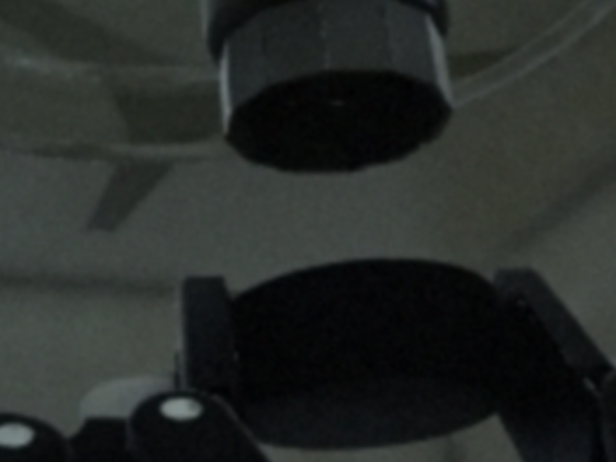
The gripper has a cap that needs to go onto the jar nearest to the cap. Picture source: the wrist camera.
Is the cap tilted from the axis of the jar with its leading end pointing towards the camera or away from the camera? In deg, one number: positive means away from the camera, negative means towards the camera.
+3
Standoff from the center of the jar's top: 30 mm
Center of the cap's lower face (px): (359, 309)
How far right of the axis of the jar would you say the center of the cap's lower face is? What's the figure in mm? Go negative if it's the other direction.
0
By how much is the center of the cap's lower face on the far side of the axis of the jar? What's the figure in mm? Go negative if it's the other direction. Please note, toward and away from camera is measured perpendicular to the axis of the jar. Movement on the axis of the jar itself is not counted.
+3
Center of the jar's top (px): (339, 126)
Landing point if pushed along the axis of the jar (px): (341, 133)
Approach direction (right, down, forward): [-0.02, -0.87, 0.49]
